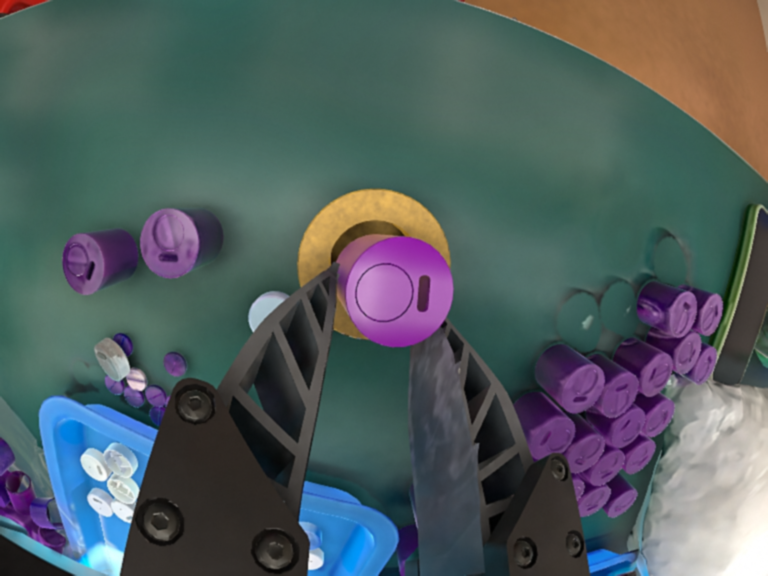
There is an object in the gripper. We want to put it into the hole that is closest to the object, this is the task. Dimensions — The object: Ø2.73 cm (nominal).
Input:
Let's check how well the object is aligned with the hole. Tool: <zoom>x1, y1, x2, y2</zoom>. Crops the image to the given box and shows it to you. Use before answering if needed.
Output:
<zoom>280, 200, 450, 370</zoom>
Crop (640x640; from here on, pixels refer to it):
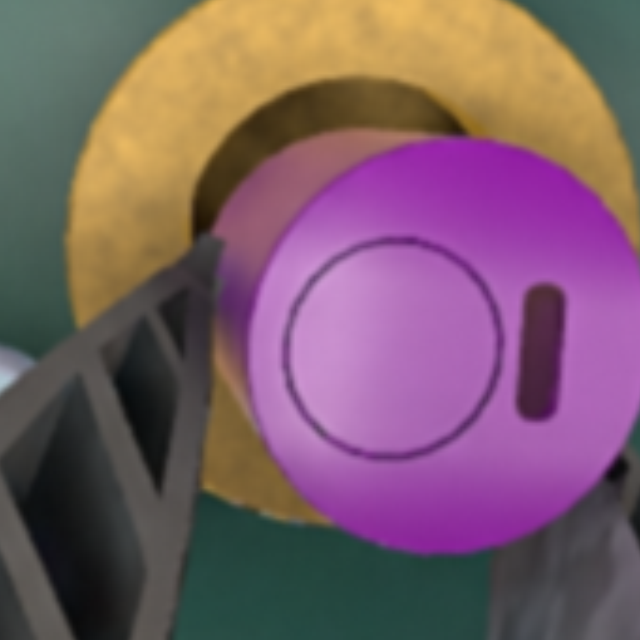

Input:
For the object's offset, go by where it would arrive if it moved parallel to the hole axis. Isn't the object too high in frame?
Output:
No

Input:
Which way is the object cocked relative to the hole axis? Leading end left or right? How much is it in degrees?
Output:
Left, 7.8 degrees

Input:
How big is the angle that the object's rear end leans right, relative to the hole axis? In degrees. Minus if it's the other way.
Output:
7.8

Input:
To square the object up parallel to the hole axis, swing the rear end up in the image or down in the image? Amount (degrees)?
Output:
Down, 2.9 degrees

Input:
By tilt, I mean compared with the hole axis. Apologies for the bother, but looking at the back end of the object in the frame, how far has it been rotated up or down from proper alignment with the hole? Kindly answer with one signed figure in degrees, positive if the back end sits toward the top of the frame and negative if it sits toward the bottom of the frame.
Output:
+2.9°
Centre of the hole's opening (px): [358, 253]
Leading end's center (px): [359, 289]
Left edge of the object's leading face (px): [198, 296]
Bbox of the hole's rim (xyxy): [182, 76, 531, 423]
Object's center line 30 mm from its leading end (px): [459, 351]
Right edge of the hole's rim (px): [532, 250]
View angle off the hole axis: 10.2 degrees
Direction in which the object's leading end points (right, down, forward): [-0.23, -0.16, 0.96]

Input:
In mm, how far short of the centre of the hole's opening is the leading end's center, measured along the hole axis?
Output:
Can't tell exactly from nearly end-on: probably 0 to 13 mm. A look from the side would settle it.
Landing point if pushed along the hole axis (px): [354, 278]
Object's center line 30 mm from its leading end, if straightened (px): [396, 377]
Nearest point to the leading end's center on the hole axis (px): [364, 263]
